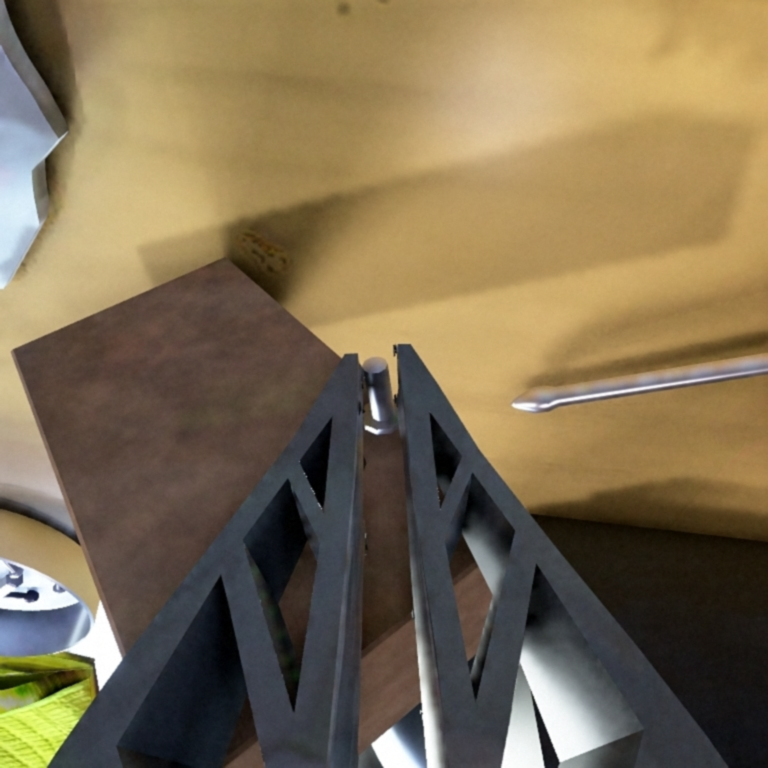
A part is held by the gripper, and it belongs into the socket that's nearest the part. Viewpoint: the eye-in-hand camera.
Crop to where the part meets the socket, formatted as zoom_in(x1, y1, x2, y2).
zoom_in(190, 270, 560, 640)
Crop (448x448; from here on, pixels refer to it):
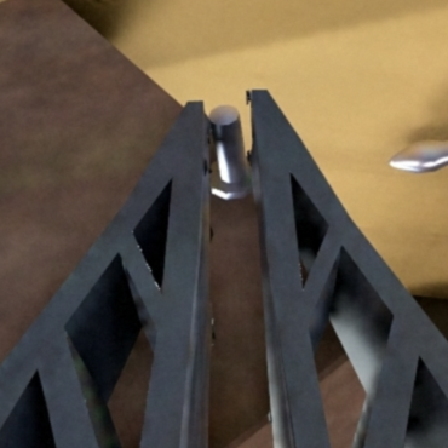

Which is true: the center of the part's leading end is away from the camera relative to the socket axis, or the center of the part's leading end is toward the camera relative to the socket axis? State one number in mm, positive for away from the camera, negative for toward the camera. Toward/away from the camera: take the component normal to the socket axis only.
-8.4
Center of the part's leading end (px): [236, 185]
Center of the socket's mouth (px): [188, 236]
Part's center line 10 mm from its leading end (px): [223, 109]
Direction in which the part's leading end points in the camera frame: [0.11, 0.72, 0.68]

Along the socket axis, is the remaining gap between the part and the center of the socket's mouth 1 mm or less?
No
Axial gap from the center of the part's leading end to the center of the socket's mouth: 15.6 mm
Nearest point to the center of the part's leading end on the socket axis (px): [163, 144]
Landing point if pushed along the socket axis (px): [252, 278]
